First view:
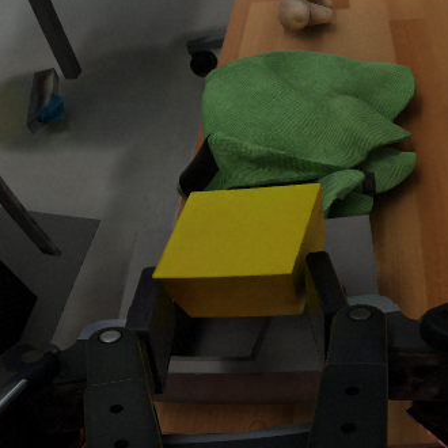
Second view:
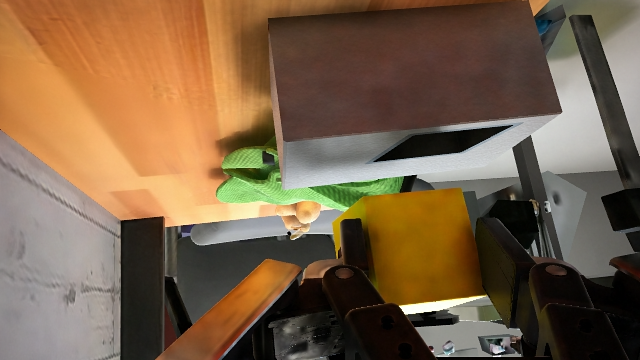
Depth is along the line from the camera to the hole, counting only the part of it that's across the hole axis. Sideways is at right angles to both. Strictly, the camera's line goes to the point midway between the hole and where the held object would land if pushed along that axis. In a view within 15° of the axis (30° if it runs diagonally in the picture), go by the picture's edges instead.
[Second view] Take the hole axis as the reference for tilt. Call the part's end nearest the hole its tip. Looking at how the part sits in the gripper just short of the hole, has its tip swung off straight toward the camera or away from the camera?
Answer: Its tip has swung 8.8° away from the camera.

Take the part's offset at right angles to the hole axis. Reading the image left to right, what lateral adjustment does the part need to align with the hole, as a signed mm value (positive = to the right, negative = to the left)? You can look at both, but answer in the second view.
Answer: +22.7 mm

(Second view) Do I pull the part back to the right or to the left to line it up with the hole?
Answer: right
